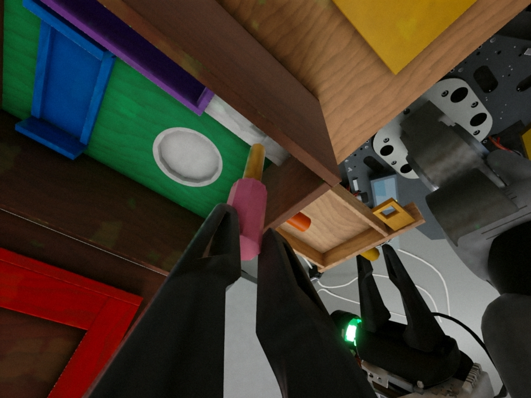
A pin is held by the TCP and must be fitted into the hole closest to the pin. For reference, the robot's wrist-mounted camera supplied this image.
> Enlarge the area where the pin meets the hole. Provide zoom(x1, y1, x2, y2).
zoom(190, 90, 310, 210)
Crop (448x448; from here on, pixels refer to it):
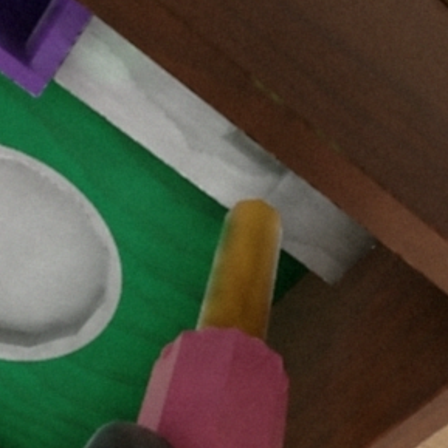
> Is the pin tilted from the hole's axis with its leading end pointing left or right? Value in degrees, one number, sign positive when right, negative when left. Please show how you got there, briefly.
Leading end at (256, 210)
30 mm back along its center line: (221, 383)
If it were straight, that would be at (226, 384)
The difference has a component of 4.7 px left
At about 11.55 px/mm, that's 4.7 / 11.55 = 0.4 mm
Its back end leans asin(0.4 / 30) = 1° that way, so its leading end points right
Final answer: +1
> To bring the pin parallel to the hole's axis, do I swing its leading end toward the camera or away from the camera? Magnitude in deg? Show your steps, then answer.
If it were straight, the pin would be seen about 30° from end-on
It's seen about 30° from end-on
Its back end leans 30 - 30 = 0°
Final answer: 0 degrees
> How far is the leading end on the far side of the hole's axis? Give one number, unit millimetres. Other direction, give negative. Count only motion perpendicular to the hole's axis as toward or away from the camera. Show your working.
Leading end at (256, 210), hole at (273, 132)
Gap along the axis ≈ 12.7 mm
Pushed straight in, it lands at (265, 158)
Its miss has a component of 26.7 px away from the camera
Scale that way ≈ 7.68 px/mm
Offset = 26.7 / 7.68 = 3.5 mm
Final answer: +3.5
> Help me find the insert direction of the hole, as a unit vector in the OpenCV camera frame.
[0.07, -0.67, 0.74]
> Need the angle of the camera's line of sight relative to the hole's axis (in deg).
25 degrees
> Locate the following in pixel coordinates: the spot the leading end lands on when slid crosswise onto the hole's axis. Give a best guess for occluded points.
(265, 183)
